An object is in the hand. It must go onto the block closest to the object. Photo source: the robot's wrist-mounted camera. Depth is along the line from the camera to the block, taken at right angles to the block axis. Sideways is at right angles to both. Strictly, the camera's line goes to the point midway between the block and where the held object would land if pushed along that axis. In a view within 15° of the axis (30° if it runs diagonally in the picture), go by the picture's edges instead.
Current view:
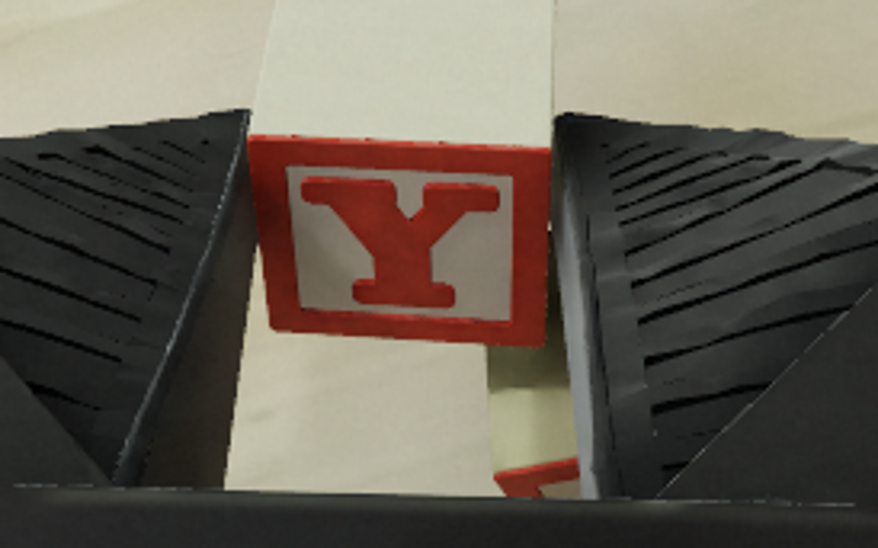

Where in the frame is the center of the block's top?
(609, 329)

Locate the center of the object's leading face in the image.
(416, 235)

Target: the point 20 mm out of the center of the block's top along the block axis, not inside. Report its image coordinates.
(548, 232)

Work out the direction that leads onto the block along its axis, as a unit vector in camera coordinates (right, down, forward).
[0.44, 0.62, 0.65]

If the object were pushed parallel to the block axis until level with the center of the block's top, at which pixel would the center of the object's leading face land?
(459, 294)

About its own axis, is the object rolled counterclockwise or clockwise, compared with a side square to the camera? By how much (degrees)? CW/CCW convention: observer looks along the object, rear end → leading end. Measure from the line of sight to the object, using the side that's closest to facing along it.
clockwise, 6°

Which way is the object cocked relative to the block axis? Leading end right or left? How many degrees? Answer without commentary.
left, 22°

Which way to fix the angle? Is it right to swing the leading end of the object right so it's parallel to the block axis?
yes

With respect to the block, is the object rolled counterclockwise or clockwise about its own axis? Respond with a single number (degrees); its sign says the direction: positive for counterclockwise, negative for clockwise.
-4

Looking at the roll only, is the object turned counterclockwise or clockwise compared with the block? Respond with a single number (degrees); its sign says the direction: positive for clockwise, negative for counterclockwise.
4

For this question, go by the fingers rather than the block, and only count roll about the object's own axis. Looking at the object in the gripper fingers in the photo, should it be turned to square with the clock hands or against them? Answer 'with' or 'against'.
against

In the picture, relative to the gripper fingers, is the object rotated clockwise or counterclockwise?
It's rotated clockwise.

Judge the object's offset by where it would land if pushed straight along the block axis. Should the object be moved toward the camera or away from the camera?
toward the camera

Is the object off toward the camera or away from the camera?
away from the camera

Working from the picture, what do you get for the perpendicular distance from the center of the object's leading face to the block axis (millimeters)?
19.5 mm
